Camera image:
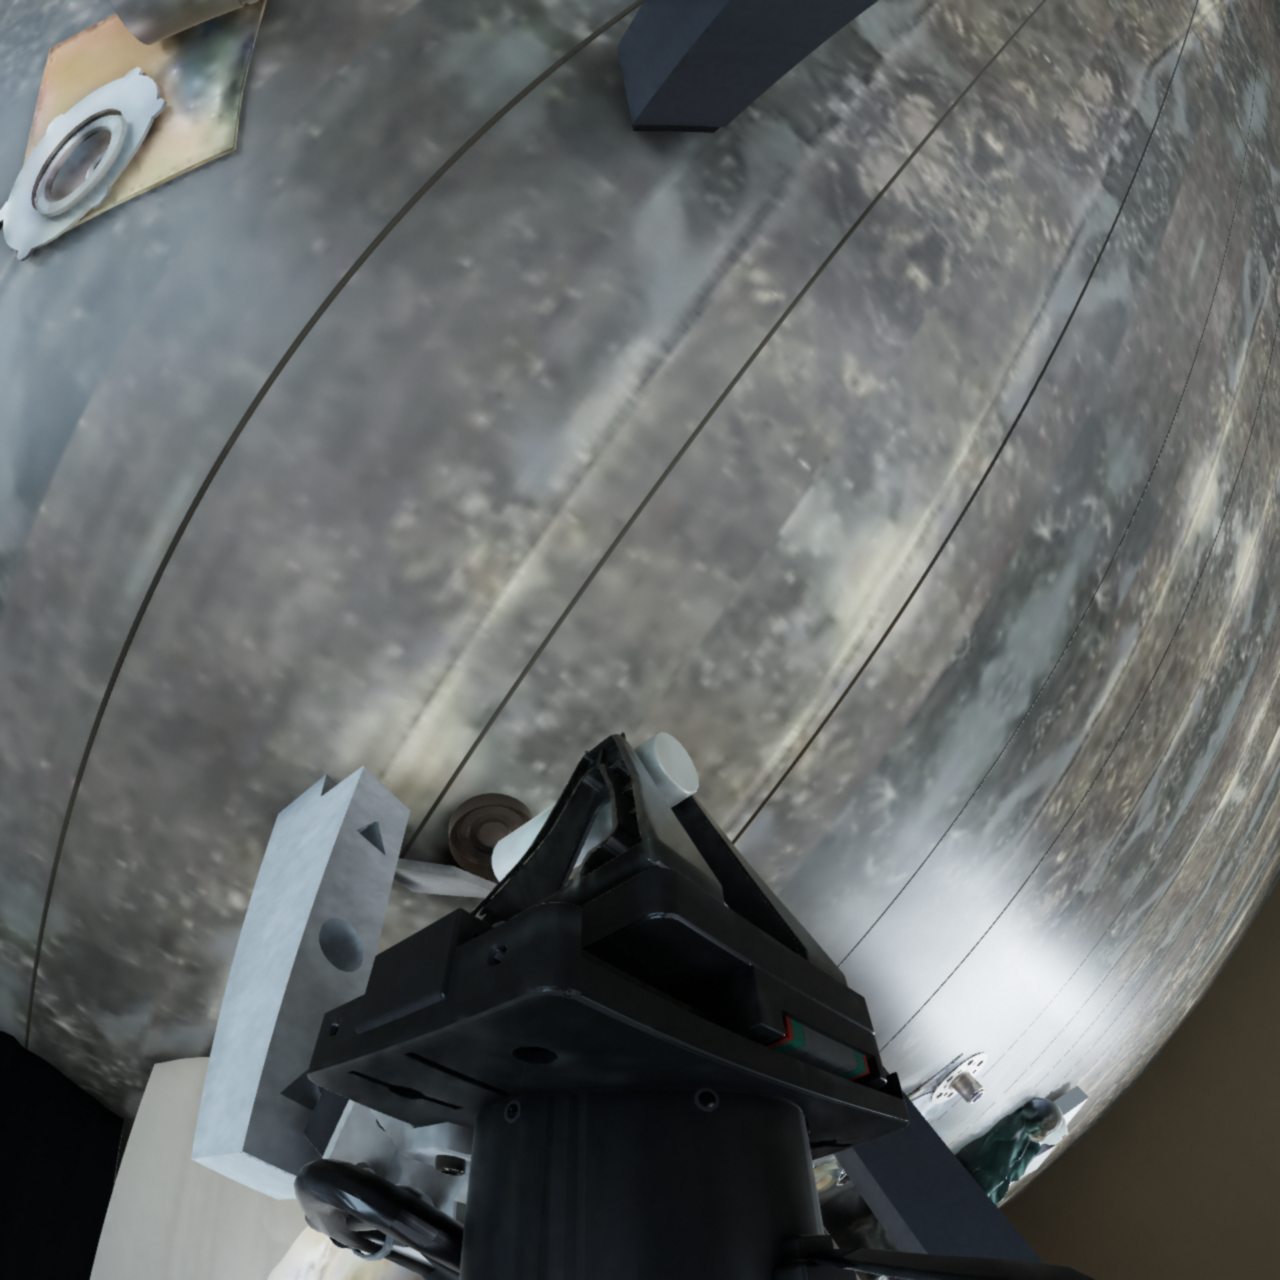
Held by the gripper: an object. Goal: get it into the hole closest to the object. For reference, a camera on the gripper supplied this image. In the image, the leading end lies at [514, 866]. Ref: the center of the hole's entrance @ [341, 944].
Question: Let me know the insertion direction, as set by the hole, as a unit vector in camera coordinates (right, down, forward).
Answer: [-0.82, 0.55, 0.13]
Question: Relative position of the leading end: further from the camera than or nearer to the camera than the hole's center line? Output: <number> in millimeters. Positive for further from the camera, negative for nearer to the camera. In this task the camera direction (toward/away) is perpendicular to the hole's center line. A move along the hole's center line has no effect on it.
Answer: +3
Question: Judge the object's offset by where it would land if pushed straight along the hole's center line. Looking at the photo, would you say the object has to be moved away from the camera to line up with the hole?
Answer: No
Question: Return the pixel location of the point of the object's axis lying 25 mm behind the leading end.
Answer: [570, 833]
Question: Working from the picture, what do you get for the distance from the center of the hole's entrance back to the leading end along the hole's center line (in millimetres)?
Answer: 79
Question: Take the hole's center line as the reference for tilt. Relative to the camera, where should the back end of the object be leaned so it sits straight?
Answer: Away from the camera
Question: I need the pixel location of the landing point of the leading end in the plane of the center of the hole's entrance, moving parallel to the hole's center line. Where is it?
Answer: [354, 953]
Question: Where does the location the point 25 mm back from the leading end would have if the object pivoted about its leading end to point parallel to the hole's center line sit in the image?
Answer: [578, 829]
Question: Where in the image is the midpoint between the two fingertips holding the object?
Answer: [636, 773]
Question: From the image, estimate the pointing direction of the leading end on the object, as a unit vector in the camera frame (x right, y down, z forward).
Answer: [-0.75, 0.57, 0.33]
